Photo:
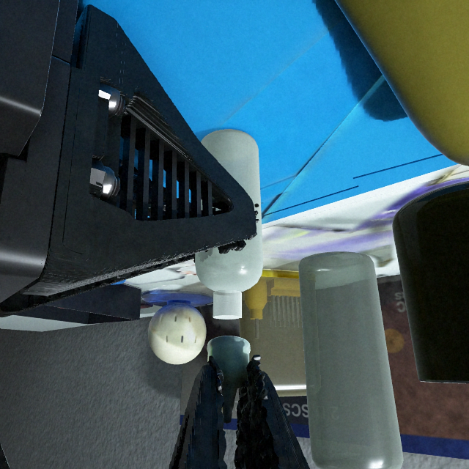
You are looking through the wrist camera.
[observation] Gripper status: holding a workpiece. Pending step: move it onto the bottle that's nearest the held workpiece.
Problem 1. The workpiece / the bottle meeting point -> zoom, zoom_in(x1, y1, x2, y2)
zoom_in(160, 299, 330, 469)
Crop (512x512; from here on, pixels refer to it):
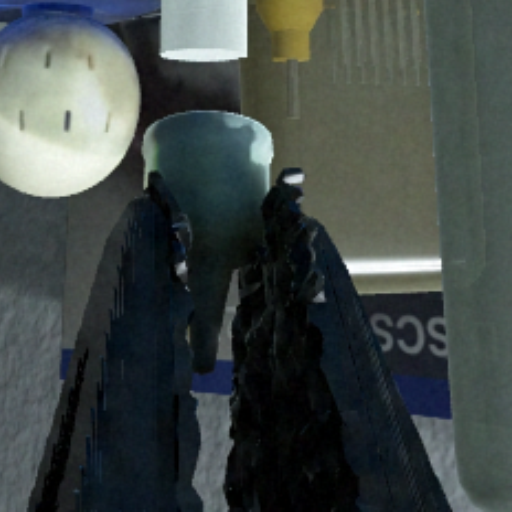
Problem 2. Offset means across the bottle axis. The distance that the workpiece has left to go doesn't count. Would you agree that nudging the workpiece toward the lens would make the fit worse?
Yes
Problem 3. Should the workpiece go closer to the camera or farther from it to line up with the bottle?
Farther
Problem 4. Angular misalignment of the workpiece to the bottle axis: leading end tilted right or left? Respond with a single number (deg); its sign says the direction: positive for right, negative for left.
1
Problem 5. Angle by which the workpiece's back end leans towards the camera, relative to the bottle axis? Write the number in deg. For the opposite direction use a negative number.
22
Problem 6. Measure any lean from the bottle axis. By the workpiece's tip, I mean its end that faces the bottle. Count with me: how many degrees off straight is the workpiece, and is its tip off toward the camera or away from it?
22 degrees, away from the camera.
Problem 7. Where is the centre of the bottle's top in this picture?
(203, 55)
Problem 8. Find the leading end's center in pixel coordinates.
(207, 141)
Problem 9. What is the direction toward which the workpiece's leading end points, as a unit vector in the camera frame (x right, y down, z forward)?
[0.01, -0.73, 0.68]
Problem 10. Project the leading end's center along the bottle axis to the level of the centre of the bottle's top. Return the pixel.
(207, 47)
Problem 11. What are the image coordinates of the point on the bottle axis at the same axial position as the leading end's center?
(203, 144)
